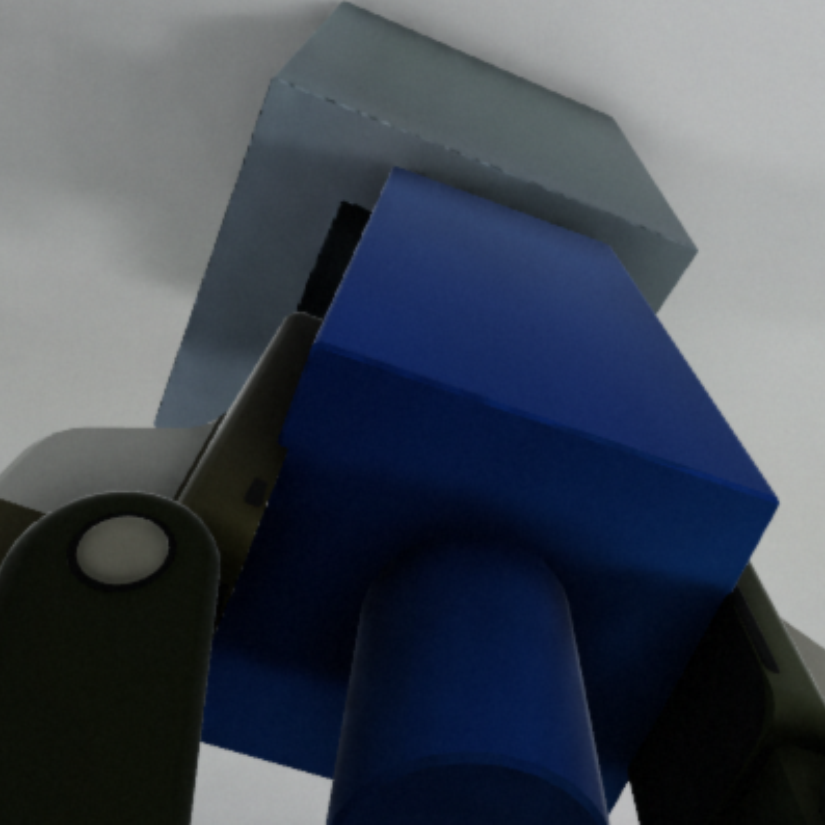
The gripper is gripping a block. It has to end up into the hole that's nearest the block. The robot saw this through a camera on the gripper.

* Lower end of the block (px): [461, 307]
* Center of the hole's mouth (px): [414, 341]
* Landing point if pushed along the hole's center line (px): [461, 286]
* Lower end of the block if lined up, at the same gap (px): [412, 364]

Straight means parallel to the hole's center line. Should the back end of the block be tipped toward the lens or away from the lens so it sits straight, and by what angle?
Away from the lens, 11°

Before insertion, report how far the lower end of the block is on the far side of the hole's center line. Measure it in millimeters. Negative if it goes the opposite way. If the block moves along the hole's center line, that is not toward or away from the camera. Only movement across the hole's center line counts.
-14.4

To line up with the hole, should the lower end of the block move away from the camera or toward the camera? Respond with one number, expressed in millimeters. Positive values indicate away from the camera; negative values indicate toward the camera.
14.4

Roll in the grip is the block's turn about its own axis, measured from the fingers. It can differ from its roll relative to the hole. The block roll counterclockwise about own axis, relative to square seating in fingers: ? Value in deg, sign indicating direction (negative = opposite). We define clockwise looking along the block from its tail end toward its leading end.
1

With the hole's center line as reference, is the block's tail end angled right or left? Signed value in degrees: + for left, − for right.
1

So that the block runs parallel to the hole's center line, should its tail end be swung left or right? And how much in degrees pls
Right, 1°

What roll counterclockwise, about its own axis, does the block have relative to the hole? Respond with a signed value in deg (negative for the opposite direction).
3

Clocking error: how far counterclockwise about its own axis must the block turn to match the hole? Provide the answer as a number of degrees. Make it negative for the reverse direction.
-3
